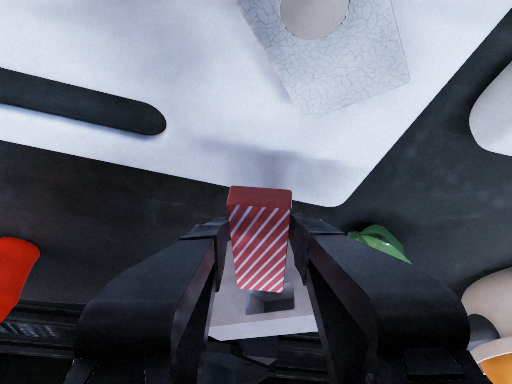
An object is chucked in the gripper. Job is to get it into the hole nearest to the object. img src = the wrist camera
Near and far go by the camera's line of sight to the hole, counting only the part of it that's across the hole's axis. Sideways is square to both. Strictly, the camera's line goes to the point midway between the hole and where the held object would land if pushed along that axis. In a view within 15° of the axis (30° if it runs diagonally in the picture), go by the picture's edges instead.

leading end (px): (260, 282)
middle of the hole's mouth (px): (269, 298)
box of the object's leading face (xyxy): [237, 272, 283, 293]
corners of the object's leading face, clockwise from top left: (239, 272), (283, 276), (282, 293), (237, 288)
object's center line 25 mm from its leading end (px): (260, 260)
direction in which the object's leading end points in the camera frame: [0.02, 0.64, 0.77]
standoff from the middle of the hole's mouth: 10 mm
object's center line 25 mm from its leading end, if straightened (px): (237, 264)
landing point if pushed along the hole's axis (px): (269, 289)
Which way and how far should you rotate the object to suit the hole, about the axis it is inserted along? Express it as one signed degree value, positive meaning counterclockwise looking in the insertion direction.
+3°
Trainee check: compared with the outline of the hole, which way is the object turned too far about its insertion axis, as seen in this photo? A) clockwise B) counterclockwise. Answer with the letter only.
A
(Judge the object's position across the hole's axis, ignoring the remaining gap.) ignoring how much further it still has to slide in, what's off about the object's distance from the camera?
it's too far
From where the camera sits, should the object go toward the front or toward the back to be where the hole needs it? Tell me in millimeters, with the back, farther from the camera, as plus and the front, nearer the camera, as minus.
-4 mm
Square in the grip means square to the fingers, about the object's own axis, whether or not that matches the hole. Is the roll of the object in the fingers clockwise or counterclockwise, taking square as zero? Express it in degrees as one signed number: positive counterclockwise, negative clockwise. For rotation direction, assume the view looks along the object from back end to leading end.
-7
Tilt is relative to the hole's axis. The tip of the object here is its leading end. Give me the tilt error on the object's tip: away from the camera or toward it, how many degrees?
Away from the camera, 20°
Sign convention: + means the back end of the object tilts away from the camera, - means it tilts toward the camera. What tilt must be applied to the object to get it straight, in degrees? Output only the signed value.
+20
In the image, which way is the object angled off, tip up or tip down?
Tip down
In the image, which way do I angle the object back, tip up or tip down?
Tip up
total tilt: 28 degrees
